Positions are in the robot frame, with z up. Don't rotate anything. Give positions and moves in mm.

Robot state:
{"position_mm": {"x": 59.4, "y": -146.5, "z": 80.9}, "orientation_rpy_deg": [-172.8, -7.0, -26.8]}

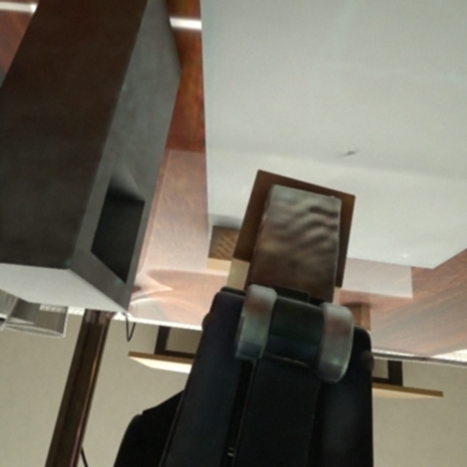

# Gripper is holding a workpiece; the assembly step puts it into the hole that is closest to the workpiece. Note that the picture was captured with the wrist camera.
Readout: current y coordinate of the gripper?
-146.5

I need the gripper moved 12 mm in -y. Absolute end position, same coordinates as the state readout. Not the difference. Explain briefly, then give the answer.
Now at {"x": 59.4, "y": -146.5, "z": 80.9}
Move by {"x": 0.0, "y": -12.0, "z": 0.0}
x: 59.4 + 0.0 = 59.4
y: -146.5 - 12.0 = -158.5
z: 80.9 + 0.0 = 80.9
=> {"x": 59.4, "y": -158.5, "z": 80.9}
